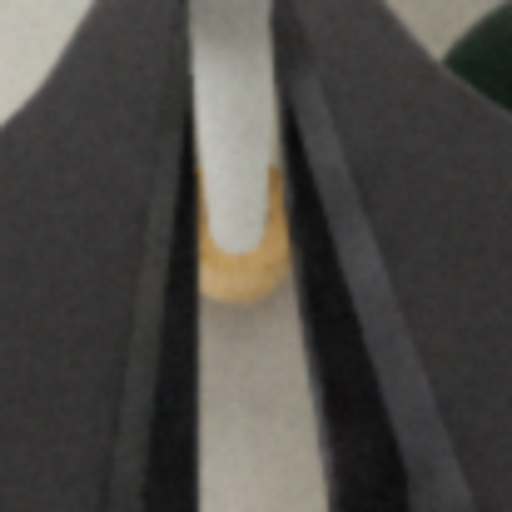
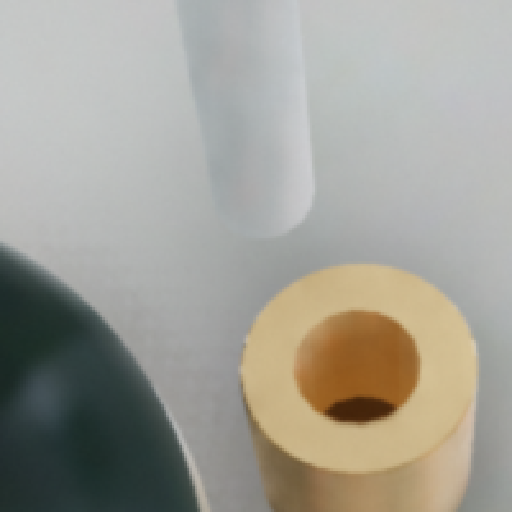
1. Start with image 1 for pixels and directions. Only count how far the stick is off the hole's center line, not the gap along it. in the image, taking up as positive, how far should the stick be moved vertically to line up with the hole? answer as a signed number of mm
+8.3 mm

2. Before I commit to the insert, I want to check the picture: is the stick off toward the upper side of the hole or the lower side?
It's off toward the lower side in the picture.
